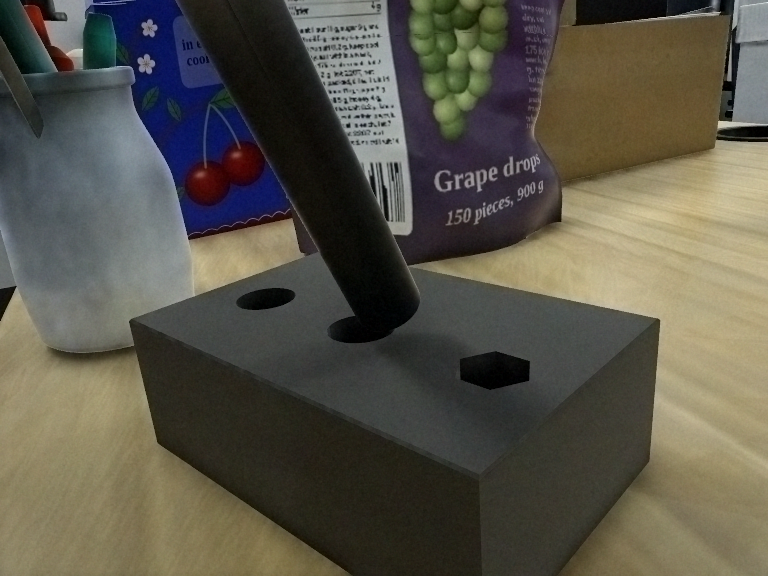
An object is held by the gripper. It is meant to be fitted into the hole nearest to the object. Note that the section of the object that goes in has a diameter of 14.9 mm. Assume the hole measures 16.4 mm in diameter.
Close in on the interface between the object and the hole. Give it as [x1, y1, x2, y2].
[220, 50, 630, 460]
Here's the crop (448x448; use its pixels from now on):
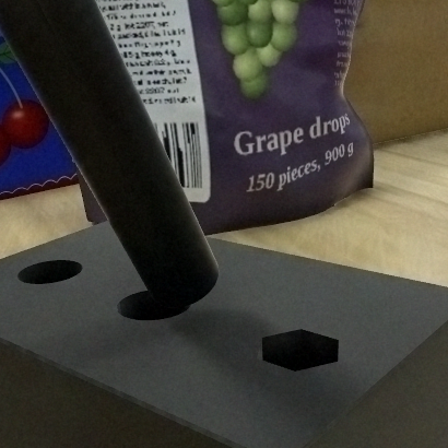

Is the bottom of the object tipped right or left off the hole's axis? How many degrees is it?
Right, 18 degrees

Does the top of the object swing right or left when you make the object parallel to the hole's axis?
Right

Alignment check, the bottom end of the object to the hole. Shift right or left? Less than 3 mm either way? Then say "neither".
Left

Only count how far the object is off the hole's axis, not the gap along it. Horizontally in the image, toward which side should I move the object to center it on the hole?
The left.

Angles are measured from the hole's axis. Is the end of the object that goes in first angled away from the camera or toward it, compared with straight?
away

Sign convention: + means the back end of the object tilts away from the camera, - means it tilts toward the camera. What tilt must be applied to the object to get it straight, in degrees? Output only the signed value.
+20

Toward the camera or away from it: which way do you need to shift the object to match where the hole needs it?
Away

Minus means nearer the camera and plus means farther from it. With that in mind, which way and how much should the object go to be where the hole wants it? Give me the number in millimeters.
+7 mm

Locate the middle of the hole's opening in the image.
(154, 304)

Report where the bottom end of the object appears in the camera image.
(185, 281)

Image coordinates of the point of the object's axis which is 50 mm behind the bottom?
(75, 68)

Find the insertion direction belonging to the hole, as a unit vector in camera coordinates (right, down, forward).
[0.08, 0.94, 0.35]

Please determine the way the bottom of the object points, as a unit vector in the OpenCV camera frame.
[0.35, 0.69, 0.63]

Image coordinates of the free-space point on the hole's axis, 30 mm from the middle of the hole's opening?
(141, 168)

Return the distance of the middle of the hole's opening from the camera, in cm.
15.1 cm

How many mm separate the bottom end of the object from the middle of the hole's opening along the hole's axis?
7 mm

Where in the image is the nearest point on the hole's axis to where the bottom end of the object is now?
(151, 272)

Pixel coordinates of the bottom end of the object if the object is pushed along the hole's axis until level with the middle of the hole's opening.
(187, 314)
